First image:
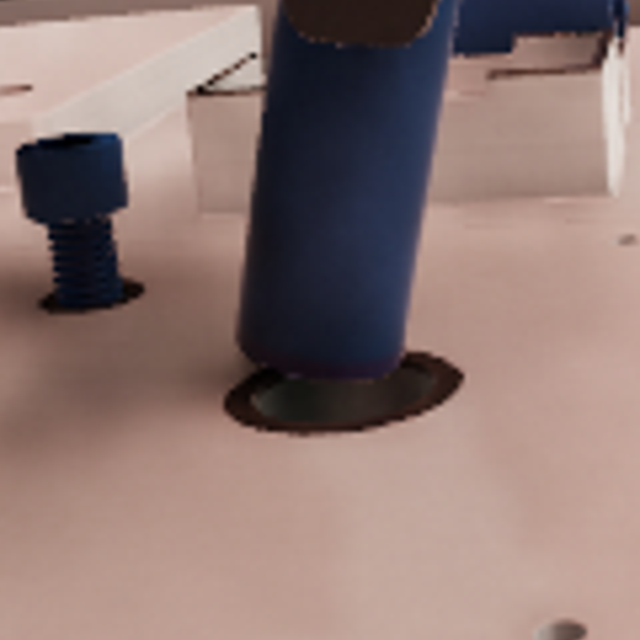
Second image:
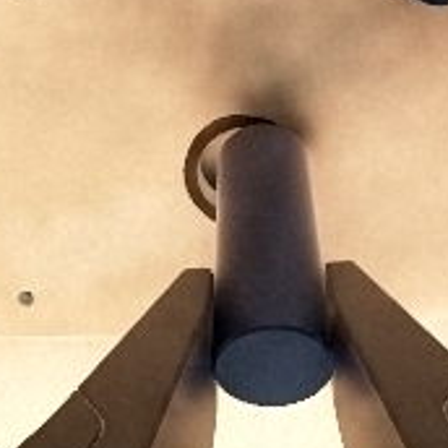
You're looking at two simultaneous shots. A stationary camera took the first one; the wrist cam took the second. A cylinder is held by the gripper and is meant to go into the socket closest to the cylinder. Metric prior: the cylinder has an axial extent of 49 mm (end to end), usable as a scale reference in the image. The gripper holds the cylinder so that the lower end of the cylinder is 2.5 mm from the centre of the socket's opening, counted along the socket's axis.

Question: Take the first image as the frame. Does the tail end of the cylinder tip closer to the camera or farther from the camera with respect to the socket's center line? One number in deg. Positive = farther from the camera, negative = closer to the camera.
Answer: -4

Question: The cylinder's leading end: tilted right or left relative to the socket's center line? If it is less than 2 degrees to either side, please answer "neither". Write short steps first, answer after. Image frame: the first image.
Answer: Leading end at [317, 350]
20 mm back along its center line: [346, 147]
If it were straight, that would be at [292, 143]
The difference has a component of 52.8 px right
At about 10.99 px/mm, that's 52.8 / 10.99 = 4.8 mm
Its tail end leans asin(4.8 / 20) = 14° that way, so its leading end points left
Answer: Left

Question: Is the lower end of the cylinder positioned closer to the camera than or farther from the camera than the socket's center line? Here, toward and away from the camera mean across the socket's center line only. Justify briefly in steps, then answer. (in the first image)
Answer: The first image: leading end at [317, 350], socket at [344, 388]
The second image: leading end at [263, 161], socket at [244, 173]
Let g be the gap along the axis, d the offset away from the first image's camera, and s the offset to the right in the first image
s ≈ -2.0 mm
In the first image it looks 3.8 mm out along the axis: 0.94 g + 0.35 d = 3.8
In the second image it looks 3.4 mm across the axis (right is positive): 0.94 d + 0.33 s = 3.4
Solving: g = 2.4 mm, d = 4.3 mm
Answer: Farther

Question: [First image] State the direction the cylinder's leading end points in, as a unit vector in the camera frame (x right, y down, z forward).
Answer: [-0.17, 0.95, 0.26]

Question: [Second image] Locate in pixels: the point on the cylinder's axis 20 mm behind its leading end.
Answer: [266, 231]

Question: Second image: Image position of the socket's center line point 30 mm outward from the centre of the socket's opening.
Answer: [243, 243]

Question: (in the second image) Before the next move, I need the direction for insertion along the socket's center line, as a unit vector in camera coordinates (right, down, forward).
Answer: [-0.01, -0.31, 0.95]

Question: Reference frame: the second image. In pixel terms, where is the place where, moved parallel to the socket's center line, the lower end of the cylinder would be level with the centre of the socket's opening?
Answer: [263, 156]

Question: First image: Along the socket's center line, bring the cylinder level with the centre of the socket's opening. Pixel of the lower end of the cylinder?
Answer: [321, 375]

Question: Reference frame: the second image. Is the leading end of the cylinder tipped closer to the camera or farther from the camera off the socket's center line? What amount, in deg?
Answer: 15 degrees closer

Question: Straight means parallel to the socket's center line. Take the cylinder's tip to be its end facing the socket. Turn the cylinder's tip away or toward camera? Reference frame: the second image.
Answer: away
